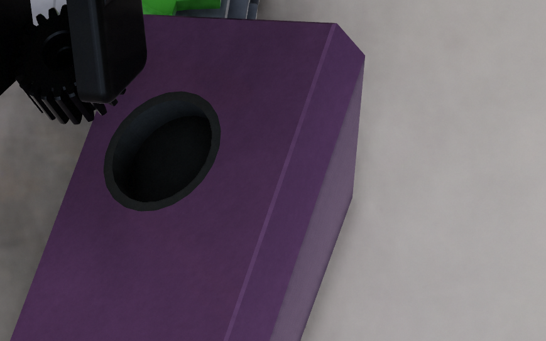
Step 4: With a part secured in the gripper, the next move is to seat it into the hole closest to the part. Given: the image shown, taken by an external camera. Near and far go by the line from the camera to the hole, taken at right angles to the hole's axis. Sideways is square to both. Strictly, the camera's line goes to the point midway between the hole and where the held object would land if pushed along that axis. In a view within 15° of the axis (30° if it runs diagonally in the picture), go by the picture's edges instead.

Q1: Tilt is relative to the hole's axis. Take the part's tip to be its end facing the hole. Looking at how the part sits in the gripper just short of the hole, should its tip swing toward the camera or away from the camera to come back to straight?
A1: Its tip should swing 11° toward the camera.
